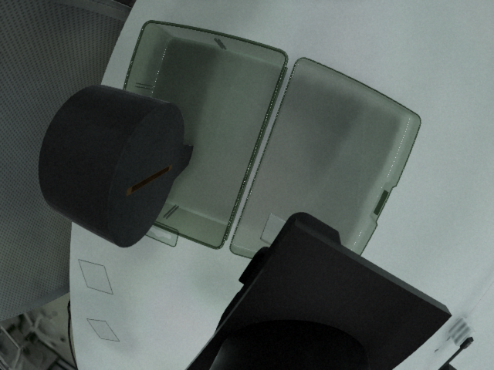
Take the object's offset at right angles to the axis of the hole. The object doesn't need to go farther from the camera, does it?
No, it doesn't.
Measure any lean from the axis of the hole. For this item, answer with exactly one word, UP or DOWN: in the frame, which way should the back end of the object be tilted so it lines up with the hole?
UP
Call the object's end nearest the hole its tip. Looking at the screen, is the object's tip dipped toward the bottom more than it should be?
No
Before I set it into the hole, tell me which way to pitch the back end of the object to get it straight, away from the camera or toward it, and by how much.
Away from the camera by 3°
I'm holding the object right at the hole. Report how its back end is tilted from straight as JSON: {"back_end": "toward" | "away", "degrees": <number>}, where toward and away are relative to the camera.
{"back_end": "toward", "degrees": 3}
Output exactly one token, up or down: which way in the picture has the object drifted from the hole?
down
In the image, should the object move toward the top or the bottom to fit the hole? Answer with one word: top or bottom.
top
